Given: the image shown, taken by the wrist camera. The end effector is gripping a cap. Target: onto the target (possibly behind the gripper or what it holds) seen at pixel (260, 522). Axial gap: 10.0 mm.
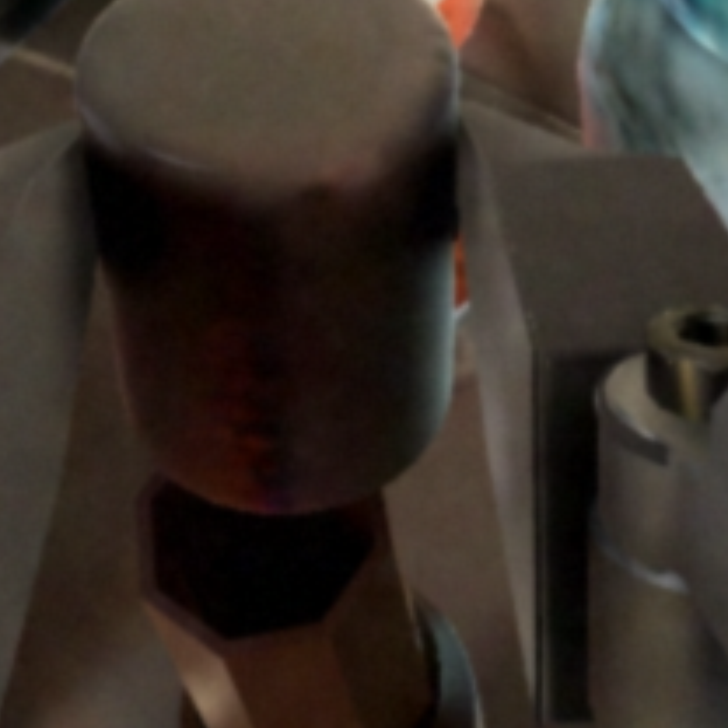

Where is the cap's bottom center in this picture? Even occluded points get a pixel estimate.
(286, 374)

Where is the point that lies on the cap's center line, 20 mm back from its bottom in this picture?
(271, 210)

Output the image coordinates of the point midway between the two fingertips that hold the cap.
(272, 125)

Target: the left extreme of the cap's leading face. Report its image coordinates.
(125, 416)

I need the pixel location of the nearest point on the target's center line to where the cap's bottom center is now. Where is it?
(240, 466)

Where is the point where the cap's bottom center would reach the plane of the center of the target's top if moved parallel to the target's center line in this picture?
(303, 432)

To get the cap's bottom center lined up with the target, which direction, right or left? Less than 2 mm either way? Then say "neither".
Left

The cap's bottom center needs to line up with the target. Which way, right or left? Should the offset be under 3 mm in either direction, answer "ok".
Left

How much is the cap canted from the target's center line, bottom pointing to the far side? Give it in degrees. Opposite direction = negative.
-7

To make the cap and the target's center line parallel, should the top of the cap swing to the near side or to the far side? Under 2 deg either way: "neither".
Near side

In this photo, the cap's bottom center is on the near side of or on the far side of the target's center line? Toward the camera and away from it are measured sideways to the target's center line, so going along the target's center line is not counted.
Far side

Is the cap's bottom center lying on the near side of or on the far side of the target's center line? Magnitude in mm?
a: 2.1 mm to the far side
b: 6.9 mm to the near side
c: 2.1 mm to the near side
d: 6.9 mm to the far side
d

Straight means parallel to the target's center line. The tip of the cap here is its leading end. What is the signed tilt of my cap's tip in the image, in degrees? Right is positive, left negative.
-8°

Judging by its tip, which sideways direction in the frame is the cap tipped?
Left
